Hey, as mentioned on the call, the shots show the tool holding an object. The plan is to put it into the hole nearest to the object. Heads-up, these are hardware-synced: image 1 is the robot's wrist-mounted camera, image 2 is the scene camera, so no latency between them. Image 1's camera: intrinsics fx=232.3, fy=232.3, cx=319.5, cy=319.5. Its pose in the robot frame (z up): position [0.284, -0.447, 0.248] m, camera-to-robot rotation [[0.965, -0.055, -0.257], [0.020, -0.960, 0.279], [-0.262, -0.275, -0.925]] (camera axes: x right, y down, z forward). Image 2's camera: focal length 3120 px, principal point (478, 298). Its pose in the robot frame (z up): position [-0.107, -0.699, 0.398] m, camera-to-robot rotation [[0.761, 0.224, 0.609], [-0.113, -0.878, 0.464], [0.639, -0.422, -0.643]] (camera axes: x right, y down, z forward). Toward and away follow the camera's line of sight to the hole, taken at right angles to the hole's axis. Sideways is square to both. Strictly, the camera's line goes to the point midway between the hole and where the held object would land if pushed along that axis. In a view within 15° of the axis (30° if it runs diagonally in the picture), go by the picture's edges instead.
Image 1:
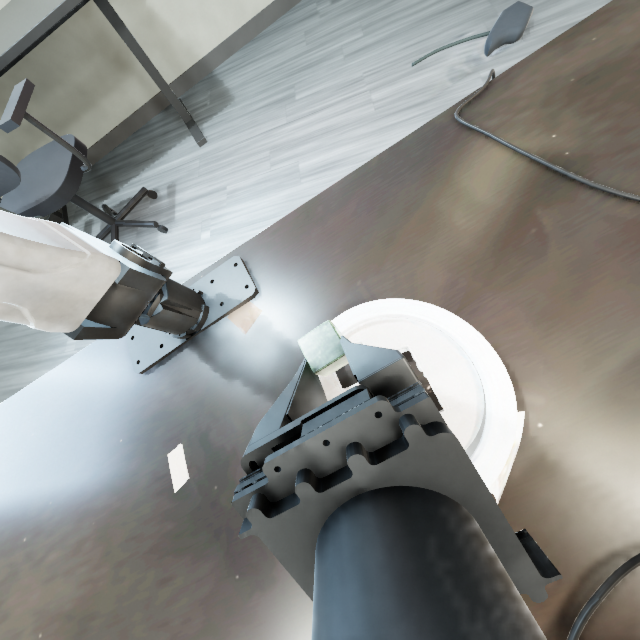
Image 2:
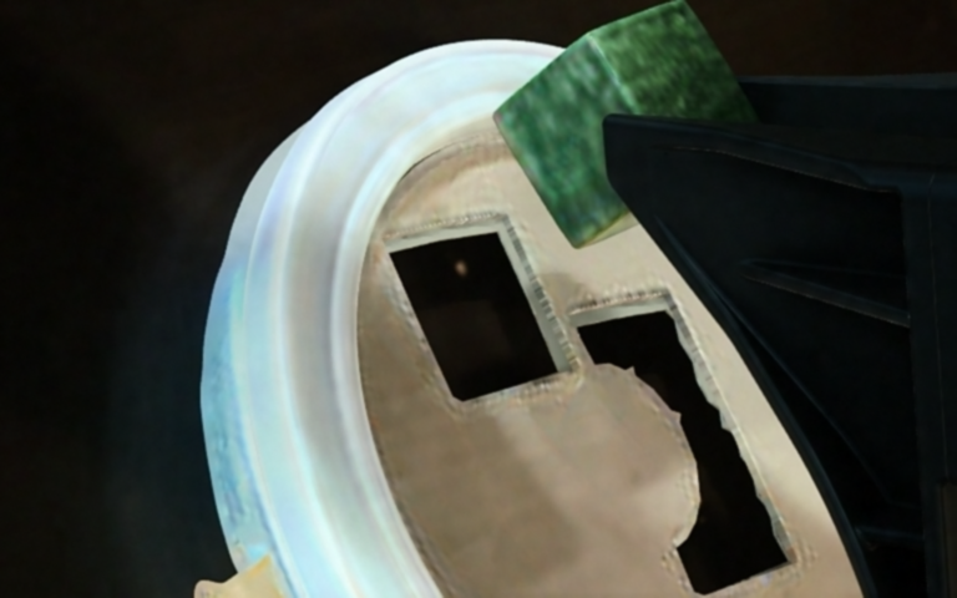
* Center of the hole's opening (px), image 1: (352, 364)
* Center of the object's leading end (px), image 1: (332, 352)
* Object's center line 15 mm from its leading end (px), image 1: (327, 349)
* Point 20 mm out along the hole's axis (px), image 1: (349, 362)
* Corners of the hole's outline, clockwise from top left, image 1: (328, 356), (361, 341), (377, 373), (342, 389)
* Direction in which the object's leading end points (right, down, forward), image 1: [0.32, 0.29, 0.90]
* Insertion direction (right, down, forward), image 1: [0.26, 0.27, 0.93]
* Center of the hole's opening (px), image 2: (480, 304)
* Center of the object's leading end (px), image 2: (578, 164)
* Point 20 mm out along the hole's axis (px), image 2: (550, 258)
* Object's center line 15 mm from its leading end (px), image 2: (630, 123)
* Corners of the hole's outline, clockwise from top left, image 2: (378, 237), (504, 209), (579, 368), (455, 404)
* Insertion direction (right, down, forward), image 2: [-0.64, 0.42, 0.64]
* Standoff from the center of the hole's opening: 4.1 cm
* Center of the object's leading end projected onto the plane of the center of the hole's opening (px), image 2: (434, 262)
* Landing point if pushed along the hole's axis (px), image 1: (341, 358)
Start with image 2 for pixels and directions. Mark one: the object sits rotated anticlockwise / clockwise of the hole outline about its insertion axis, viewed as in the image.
anticlockwise
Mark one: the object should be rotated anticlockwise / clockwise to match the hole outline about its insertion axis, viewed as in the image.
clockwise
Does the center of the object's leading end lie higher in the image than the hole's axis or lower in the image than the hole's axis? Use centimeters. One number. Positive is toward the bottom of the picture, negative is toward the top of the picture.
-1.1
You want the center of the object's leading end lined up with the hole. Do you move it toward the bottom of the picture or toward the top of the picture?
Down
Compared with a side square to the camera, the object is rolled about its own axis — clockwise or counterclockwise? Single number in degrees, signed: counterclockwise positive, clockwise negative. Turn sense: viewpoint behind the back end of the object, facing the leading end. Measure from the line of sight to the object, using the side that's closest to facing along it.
-10
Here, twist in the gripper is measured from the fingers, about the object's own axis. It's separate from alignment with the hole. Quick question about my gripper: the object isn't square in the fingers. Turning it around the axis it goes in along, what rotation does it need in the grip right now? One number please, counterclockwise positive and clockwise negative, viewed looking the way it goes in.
-2°
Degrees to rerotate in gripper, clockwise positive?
+2°
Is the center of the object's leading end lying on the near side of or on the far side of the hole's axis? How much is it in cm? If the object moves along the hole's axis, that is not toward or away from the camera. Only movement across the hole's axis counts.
0.5 cm to the near side
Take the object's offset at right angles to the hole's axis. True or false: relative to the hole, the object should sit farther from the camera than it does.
True
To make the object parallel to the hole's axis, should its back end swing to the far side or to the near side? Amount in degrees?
2 degrees to the far side
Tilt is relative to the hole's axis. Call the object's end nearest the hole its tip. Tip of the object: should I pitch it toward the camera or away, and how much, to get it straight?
Toward, 2°
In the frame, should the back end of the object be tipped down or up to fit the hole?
down
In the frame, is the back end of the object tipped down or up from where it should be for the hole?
up
